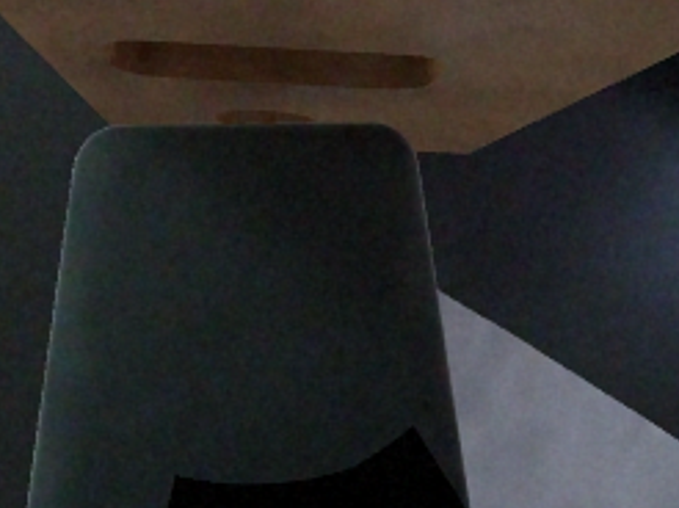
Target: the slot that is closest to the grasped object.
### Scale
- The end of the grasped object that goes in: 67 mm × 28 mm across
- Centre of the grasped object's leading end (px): (246, 138)
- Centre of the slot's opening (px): (272, 66)
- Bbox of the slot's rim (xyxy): [92, 37, 459, 91]
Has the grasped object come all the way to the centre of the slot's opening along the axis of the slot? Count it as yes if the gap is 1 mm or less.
No
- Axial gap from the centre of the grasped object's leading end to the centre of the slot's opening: 13.8 mm
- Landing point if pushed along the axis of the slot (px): (250, 73)
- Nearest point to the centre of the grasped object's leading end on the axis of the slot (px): (269, 134)
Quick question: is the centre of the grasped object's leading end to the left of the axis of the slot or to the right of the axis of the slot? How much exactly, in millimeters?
4.7 mm left
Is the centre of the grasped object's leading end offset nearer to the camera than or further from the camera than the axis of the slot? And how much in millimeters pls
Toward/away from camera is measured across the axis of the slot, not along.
Hard to tell from this view: somewhere between 3.0 mm further and 13.0 mm further. I'd look again from closer, or from another side.
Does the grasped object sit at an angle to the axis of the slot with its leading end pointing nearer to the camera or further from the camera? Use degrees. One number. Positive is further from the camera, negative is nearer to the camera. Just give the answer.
16
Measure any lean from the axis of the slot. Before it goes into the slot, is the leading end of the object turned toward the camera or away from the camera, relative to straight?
away
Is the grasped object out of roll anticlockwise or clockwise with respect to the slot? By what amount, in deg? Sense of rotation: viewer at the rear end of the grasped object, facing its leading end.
1° anticlockwise
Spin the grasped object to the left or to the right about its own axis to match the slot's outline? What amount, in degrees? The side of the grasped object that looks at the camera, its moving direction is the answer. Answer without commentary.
1° right
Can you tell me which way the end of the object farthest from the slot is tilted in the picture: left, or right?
Right
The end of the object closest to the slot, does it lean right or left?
It leans left.
